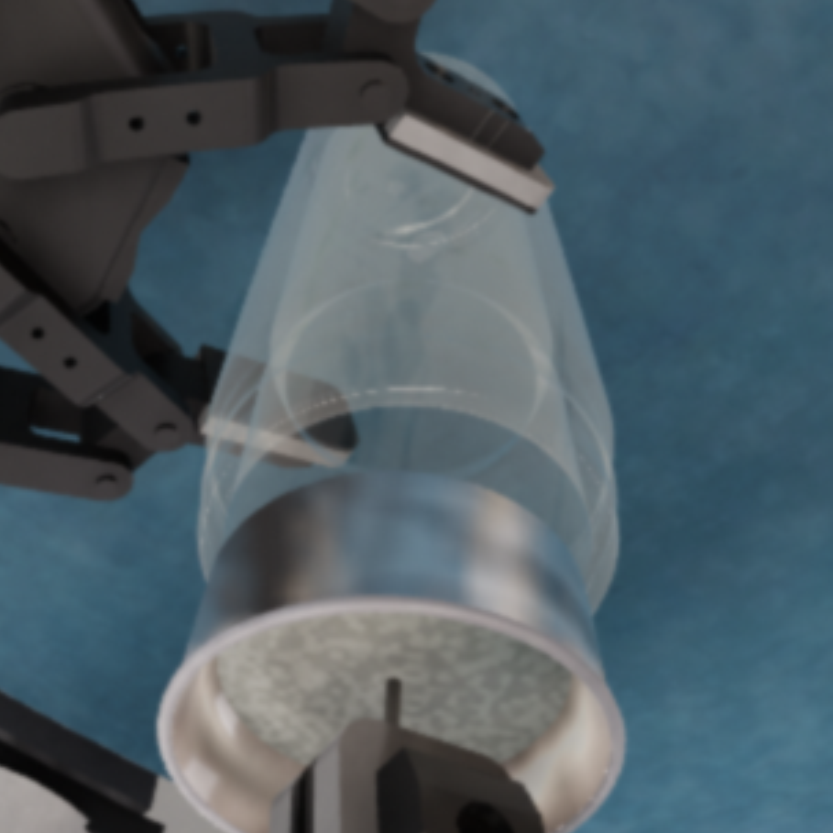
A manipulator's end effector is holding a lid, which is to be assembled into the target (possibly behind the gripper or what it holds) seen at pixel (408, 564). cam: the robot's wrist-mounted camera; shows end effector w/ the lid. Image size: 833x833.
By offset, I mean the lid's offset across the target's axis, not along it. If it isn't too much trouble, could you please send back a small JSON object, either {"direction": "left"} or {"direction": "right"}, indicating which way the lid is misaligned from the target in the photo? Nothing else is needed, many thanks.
{"direction": "left"}
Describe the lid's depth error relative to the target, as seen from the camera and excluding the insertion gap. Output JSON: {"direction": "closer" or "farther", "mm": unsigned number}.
{"direction": "closer", "mm": 8}
